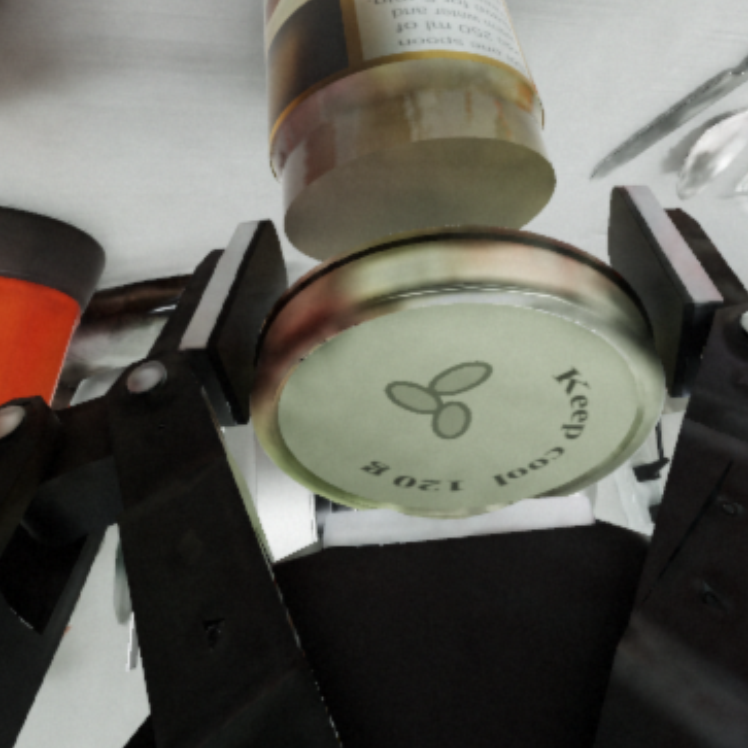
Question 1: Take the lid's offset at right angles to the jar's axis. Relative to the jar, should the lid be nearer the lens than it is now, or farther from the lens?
Farther
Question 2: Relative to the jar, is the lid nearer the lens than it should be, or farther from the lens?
Nearer
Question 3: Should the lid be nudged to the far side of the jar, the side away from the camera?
Yes
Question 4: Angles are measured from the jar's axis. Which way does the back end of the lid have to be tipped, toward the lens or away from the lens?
Away from the lens
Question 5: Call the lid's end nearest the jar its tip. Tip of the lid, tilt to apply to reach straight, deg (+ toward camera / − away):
24°
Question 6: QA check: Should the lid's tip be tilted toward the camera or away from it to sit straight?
The tip should be tilted 24° toward the camera.
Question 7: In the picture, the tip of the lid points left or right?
right
